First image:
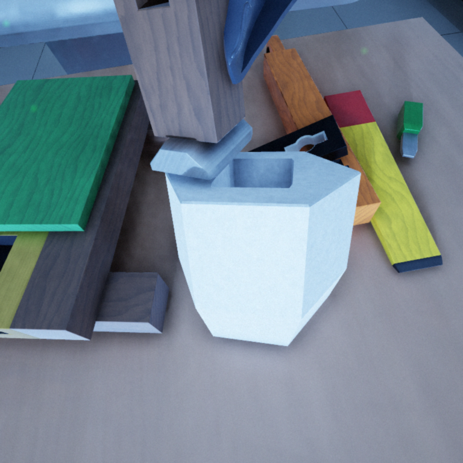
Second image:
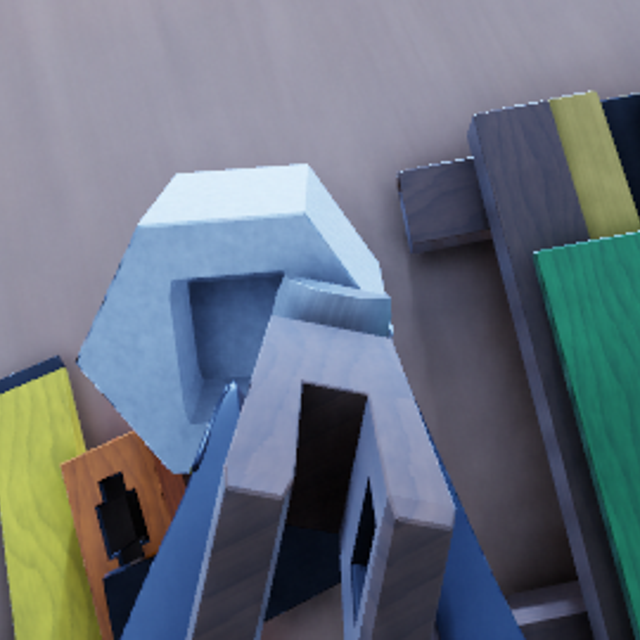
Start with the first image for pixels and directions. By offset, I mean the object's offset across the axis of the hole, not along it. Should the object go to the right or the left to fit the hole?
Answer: It should go to the right.
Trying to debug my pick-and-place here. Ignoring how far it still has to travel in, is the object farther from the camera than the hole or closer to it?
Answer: Farther
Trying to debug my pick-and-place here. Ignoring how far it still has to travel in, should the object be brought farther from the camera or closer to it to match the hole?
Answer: Closer
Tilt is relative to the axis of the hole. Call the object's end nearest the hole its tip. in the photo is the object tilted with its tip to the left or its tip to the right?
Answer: right
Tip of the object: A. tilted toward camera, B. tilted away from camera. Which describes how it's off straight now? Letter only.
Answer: B
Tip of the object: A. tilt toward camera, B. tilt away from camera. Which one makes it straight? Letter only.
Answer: A
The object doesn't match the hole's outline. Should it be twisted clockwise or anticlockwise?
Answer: anticlockwise
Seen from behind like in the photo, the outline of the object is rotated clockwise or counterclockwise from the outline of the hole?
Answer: clockwise
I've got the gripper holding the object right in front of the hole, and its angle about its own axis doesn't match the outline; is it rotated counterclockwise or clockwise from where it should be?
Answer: It's rotated 16° clockwise from where it should be.
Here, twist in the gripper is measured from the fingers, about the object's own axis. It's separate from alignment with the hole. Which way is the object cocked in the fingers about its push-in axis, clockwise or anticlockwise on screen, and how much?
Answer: clockwise, 13°
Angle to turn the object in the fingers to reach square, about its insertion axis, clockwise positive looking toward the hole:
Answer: -13°
